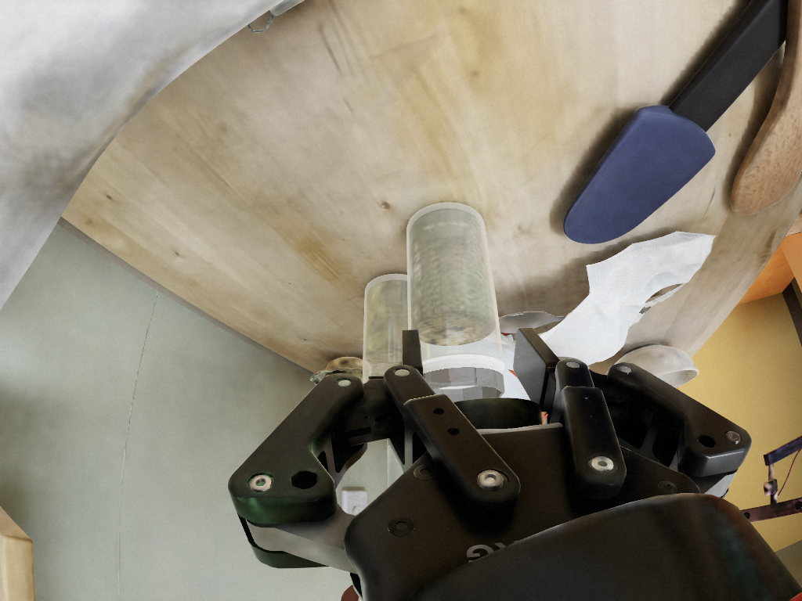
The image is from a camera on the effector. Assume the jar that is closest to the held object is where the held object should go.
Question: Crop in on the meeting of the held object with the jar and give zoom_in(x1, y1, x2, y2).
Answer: zoom_in(320, 220, 620, 520)
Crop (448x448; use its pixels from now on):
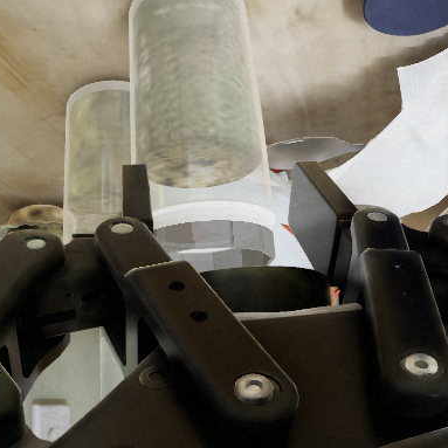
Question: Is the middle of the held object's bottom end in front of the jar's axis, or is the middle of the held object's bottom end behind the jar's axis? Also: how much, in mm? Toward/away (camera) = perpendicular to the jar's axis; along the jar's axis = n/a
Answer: In front, 28.5 mm
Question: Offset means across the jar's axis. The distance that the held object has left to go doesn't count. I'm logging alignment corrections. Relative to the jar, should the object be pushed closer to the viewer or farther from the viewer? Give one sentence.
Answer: It should be pushed farther from the viewer.
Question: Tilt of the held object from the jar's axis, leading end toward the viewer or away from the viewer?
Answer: Away
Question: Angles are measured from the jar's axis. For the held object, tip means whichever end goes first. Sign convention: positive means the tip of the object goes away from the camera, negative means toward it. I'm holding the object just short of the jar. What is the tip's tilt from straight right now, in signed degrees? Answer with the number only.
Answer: 3
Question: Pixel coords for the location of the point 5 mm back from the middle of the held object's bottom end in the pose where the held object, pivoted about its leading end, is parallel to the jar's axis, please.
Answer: (235, 312)
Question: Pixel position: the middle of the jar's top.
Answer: (205, 266)
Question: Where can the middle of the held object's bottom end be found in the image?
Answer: (234, 294)
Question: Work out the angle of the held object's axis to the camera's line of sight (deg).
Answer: 76°
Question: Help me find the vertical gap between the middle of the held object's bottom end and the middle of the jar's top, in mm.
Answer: 15.4 mm
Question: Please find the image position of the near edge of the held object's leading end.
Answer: (234, 267)
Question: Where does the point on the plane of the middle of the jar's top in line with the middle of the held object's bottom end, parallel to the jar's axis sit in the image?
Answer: (229, 239)
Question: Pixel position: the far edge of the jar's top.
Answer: (207, 280)
